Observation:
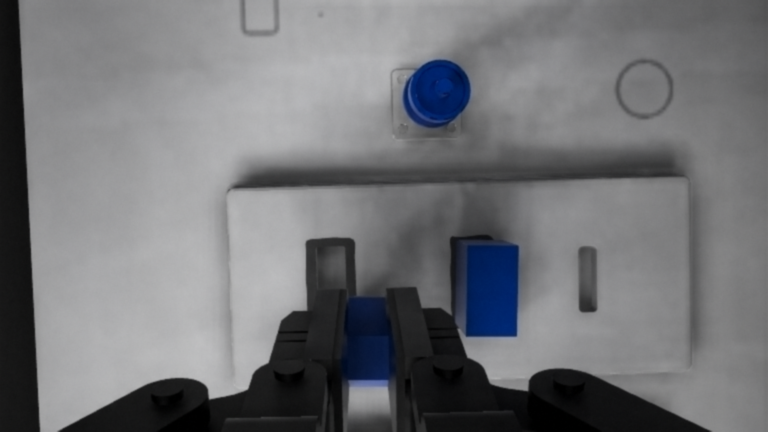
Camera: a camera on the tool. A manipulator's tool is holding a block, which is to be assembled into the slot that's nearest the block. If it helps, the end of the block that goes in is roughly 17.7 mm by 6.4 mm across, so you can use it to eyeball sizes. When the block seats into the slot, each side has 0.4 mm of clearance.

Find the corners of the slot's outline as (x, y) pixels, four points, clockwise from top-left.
[315, 246], [344, 245], [346, 324], [317, 325]

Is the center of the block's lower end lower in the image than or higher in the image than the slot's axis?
lower

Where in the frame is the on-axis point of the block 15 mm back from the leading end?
[367, 346]

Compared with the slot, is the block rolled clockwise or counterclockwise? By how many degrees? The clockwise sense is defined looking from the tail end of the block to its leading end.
1.4° clockwise

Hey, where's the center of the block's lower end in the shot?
[367, 331]

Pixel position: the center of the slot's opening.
[331, 285]

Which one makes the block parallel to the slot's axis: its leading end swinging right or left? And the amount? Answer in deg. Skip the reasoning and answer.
1.4° left

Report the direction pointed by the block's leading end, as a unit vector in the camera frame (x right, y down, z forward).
[-0.03, -0.05, 1.00]

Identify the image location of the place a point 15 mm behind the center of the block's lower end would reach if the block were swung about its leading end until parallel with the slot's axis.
[369, 345]

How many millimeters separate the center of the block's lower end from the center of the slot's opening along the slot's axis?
Unclear when looking along the axis: roughly 0 to 7 mm. A side view would help.
